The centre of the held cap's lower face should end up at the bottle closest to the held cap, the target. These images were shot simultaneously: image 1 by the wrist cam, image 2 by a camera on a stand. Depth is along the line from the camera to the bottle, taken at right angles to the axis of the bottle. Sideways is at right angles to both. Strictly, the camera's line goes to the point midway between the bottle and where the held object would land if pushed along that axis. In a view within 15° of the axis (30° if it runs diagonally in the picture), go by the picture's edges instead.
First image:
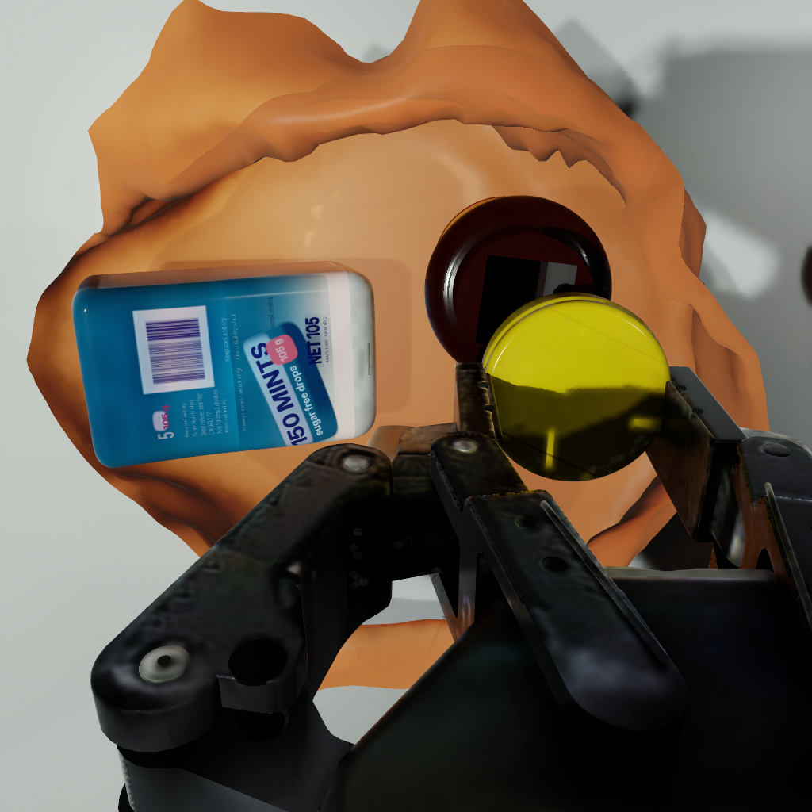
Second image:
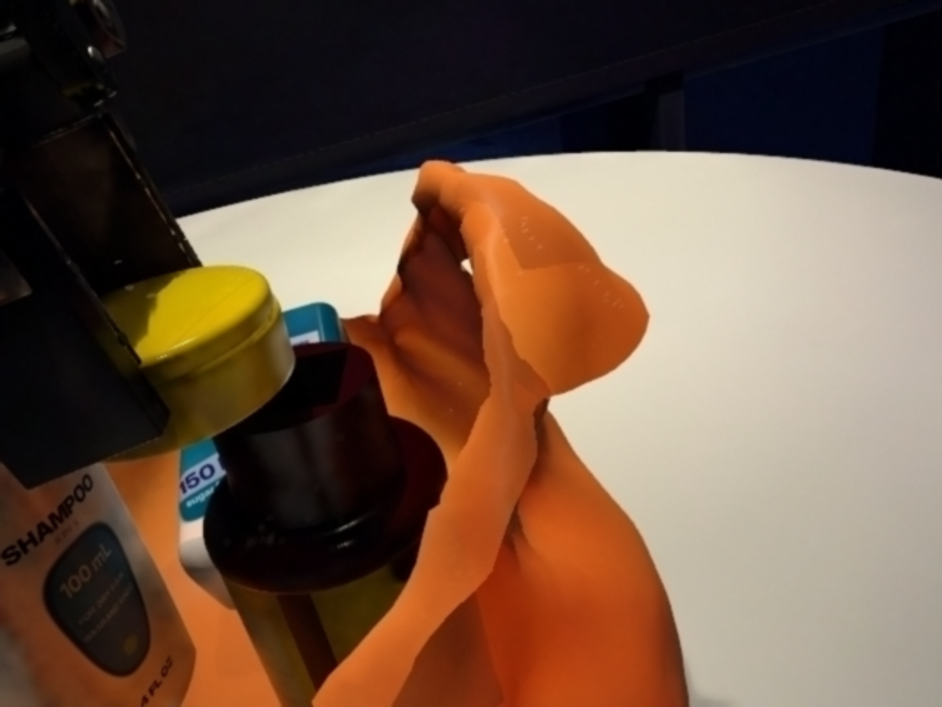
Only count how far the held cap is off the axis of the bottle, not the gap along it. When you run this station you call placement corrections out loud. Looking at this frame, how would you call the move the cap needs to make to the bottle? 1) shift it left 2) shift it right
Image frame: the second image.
2

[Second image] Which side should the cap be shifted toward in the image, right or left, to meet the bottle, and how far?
Right, 17.8 mm

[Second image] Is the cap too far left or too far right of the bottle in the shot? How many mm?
Left, 17.8 mm

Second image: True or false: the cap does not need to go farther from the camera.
False

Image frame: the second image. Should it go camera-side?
No.

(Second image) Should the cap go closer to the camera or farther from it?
Farther
